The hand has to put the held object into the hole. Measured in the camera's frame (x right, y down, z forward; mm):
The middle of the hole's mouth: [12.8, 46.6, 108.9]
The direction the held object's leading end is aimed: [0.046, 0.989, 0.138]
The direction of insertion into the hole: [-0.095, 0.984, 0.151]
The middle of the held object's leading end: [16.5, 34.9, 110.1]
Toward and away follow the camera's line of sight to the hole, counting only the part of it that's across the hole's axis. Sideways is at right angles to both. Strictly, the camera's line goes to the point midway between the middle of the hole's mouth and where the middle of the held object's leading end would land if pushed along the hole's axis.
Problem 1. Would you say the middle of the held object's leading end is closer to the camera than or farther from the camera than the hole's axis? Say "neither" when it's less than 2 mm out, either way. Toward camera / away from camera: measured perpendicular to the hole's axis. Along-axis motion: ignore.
Farther
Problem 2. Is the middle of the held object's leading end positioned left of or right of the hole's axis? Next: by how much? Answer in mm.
2.0 mm right
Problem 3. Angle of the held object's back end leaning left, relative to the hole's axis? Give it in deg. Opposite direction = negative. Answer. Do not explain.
8
